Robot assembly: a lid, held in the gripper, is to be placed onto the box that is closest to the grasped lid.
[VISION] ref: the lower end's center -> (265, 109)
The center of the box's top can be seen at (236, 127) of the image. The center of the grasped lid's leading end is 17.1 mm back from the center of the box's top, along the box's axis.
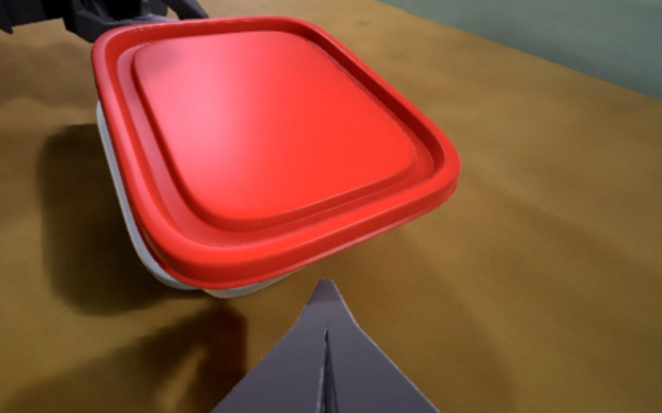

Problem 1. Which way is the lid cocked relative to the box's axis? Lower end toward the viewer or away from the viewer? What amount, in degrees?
toward, 0.3 degrees
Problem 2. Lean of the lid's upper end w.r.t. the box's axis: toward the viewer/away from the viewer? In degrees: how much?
away, 0.3 degrees
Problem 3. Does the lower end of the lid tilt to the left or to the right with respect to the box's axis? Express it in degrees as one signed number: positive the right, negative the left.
-7.5
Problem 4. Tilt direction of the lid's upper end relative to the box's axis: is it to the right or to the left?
right
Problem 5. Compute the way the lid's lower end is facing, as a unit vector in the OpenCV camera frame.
[-0.14, 0.64, 0.75]
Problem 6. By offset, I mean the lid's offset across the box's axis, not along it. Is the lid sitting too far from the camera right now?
No
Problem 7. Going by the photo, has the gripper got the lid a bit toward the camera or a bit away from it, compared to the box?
A bit toward the camera, 13.7 mm.
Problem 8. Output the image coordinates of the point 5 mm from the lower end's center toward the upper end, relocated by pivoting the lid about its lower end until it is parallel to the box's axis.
(263, 99)
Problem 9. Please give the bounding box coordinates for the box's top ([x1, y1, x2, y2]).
[84, 39, 428, 314]
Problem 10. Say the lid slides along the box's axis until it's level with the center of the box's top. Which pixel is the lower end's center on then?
(270, 139)
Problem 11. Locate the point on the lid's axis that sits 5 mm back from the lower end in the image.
(265, 99)
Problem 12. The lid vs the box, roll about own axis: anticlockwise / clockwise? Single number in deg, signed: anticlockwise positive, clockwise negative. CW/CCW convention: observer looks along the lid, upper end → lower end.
-1.2
